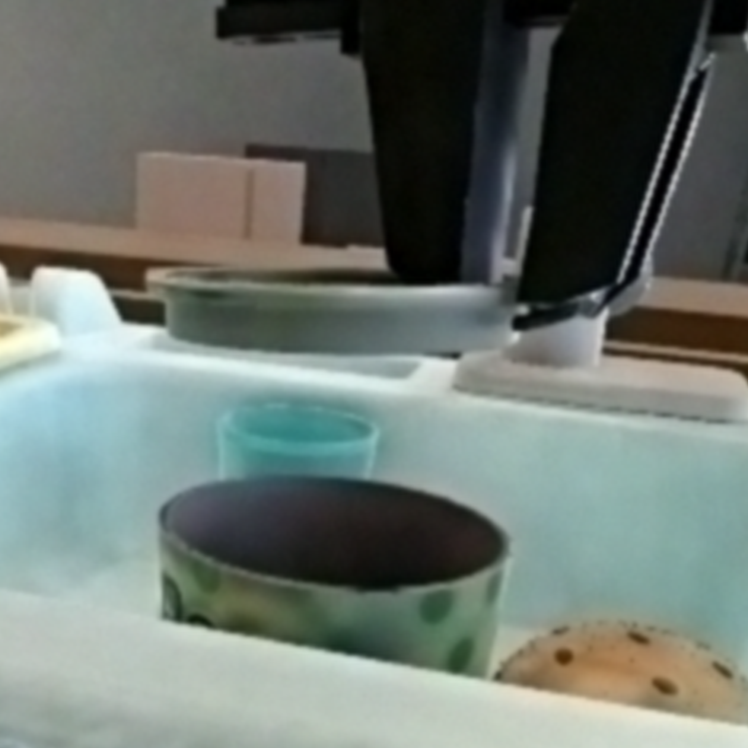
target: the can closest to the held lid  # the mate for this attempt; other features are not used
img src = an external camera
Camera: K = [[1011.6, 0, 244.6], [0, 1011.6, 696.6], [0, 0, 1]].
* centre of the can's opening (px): [334, 524]
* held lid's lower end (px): [340, 335]
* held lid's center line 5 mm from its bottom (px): [341, 303]
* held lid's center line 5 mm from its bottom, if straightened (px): [343, 303]
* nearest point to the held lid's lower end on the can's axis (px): [353, 340]
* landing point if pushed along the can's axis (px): [322, 514]

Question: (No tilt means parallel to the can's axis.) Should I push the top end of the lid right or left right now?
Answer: Right

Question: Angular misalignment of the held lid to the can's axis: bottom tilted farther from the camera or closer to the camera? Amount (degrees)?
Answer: closer, 3°

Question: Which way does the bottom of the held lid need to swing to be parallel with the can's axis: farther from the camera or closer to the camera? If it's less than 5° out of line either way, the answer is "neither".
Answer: neither

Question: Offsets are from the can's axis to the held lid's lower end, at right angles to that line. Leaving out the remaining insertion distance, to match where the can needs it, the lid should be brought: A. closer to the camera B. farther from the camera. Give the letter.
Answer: A

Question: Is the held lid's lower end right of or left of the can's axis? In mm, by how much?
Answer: left, 2.3 mm

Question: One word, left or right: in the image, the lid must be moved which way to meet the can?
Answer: right
